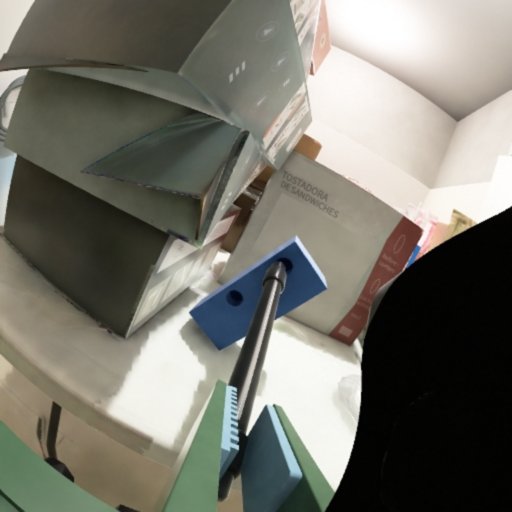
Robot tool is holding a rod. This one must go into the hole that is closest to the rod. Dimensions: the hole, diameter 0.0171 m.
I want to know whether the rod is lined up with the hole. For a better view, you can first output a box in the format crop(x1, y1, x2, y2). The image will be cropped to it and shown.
crop(240, 230, 340, 330)
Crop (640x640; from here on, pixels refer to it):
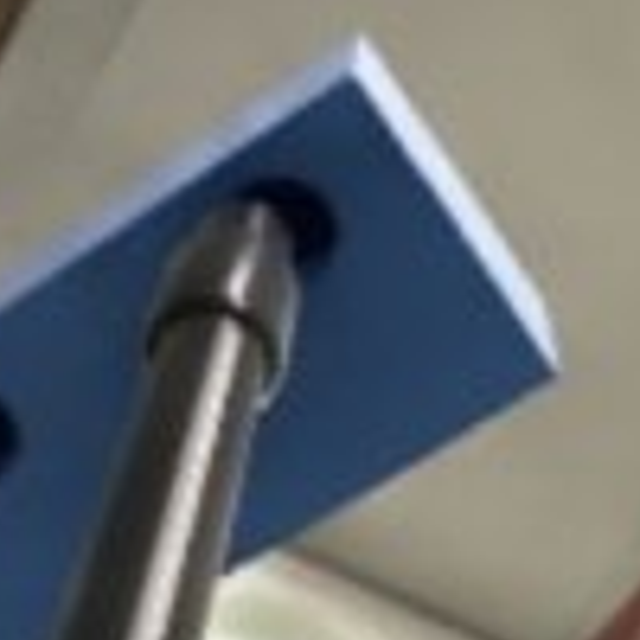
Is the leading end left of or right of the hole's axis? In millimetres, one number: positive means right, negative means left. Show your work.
Leading end at (244, 241), hole at (278, 234)
Gap along the axis ≈ 1.4 mm
Pushed straight in, it lands at (245, 238)
Its miss has a component of 29.4 px left
Scale that way ≈ 6.91 px/mm
Offset = 29.4 / 6.91 = 4.3 mm
=> -4.3
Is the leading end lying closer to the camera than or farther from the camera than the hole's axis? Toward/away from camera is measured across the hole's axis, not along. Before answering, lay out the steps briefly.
Leading end at (244, 241), hole at (278, 234)
Gap along the axis ≈ 1.4 mm
Pushed straight in, it lands at (245, 238)
Its miss has a component of 14.1 px farther from the camera
Scale that way ≈ 6.66 px/mm
Offset = 14.1 / 6.66 = 2.1 mm
=> farther
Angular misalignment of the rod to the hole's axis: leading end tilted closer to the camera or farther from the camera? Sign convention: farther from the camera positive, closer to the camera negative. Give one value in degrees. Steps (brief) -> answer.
If it were straight, the rod would be seen about 16° from end-on
It's seen about 23° from end-on
Its tail end leans 23 - 16 = 7° farther from the camera, so its leading end points closer to the camera
=> -7
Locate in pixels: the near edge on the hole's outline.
(297, 179)
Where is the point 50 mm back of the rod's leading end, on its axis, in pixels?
(199, 402)
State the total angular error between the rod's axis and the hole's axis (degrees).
7 degrees
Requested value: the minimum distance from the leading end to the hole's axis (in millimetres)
4.7 mm
